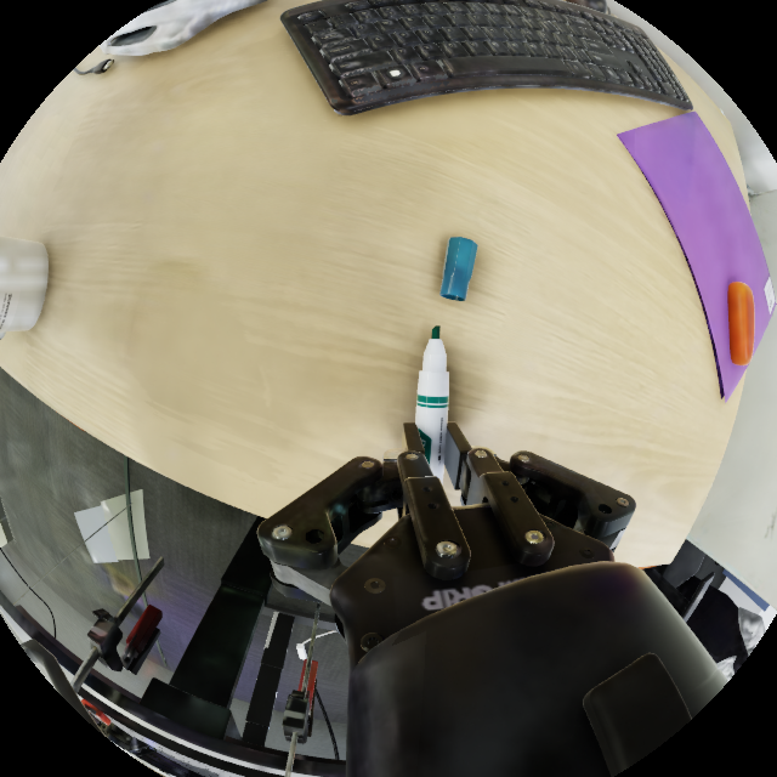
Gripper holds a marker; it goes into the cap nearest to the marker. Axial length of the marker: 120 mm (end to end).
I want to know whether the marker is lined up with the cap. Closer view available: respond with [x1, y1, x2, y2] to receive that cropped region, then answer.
[390, 260, 520, 390]
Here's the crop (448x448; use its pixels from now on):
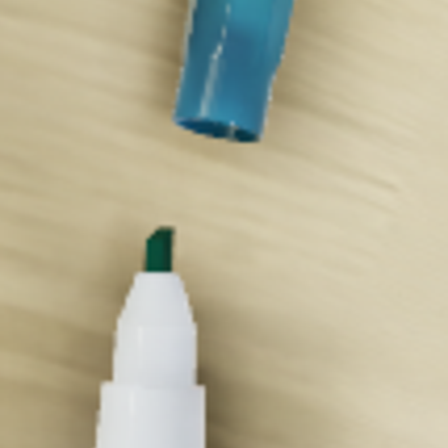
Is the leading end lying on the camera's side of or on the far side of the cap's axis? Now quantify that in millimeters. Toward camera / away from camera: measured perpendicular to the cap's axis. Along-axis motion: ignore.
Hard to tell from this view: somewhere between 14.0 mm to the camera's side and 1.0 mm to the far side. A closer look or another angle would help.
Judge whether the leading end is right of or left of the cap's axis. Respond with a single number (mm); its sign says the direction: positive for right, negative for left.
-5.4
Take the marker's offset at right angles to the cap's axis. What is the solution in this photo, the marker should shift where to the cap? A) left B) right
B
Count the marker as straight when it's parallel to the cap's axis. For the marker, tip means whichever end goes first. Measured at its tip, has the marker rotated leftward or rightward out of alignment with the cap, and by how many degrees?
Leftward, 10°
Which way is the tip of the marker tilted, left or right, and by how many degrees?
Left, 10 degrees
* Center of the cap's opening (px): [216, 130]
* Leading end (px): [162, 225]
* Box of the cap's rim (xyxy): [176, 119, 257, 141]
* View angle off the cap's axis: 79 deg
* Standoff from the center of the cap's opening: 17.0 mm
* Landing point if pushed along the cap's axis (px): [183, 120]
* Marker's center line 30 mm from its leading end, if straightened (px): [122, 415]
